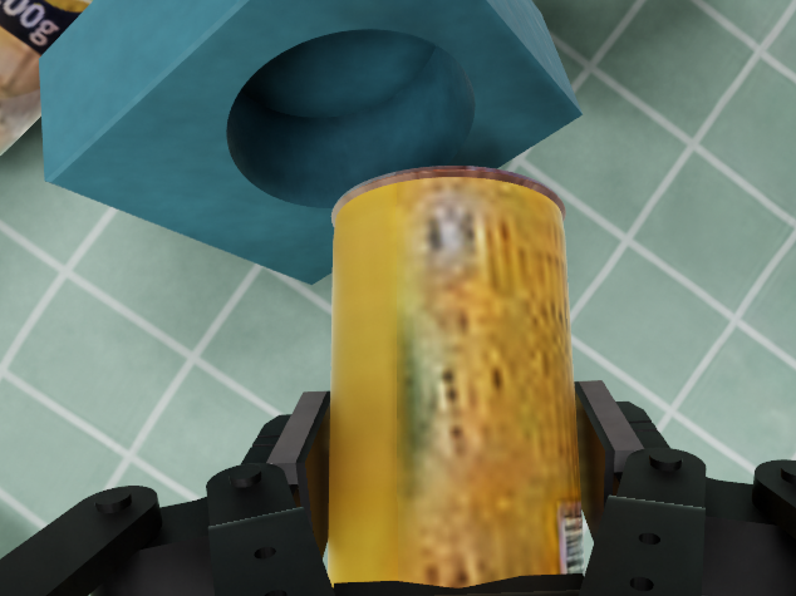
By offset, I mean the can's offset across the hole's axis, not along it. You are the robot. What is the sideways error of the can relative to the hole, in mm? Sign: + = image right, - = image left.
+14 mm

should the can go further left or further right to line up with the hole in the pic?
further left

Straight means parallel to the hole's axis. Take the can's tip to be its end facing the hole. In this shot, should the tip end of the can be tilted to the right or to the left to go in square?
It should be tilted to the left.

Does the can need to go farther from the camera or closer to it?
Closer to the camera, by 13 mm.

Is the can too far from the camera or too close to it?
Too far from the camera, by 13 mm.

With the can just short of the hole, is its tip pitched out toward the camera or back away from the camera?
Out toward the camera

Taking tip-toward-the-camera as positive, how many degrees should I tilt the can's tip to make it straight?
-10.3 degrees

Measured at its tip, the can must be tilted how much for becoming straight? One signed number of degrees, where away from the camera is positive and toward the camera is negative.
+10.3°
